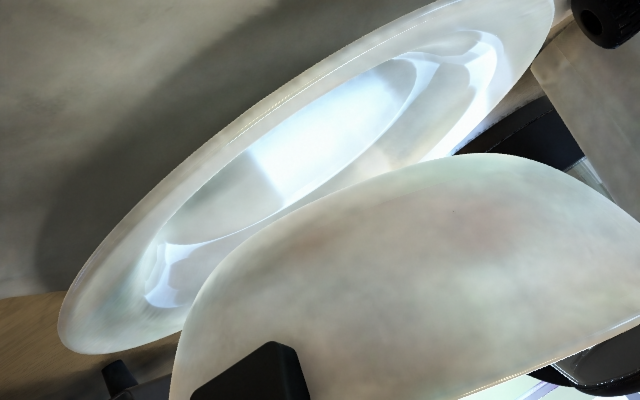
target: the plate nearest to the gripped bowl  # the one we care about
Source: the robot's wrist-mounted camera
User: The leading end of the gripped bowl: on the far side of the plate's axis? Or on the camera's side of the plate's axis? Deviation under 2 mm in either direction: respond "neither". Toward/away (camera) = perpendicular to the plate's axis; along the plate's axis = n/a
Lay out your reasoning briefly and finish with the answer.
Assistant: Leading end at (356, 210), plate at (338, 182)
Gap along the axis ≈ 13.4 mm
Pushed straight in, it lands at (330, 172)
Its miss has a component of 12.5 px towards the camera
Scale that way ≈ 0.74 px/mm
Offset = 12.5 / 0.74 = 16.9 mm
So: camera's side
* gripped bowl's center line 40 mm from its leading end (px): (411, 346)
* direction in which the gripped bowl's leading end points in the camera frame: [-0.35, -0.91, 0.22]
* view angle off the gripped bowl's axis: 79°
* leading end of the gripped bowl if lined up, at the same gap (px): (361, 216)
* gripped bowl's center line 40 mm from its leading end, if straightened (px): (441, 331)
